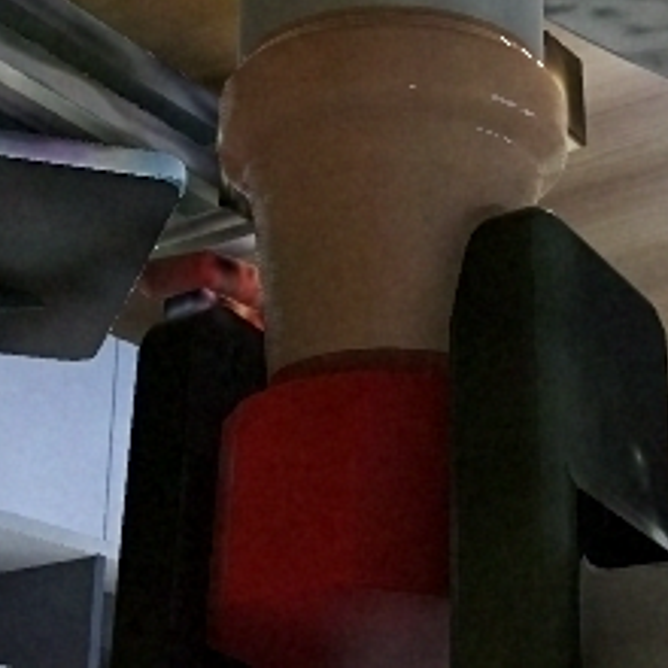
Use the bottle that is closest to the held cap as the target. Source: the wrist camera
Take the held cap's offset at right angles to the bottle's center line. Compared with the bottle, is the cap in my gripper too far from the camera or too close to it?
It's too far from the camera.
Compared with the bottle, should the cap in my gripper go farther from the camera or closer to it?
It should go closer to the camera.
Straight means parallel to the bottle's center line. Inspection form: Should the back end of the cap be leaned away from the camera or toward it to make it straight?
The back end should be leaned 7° away from the camera.
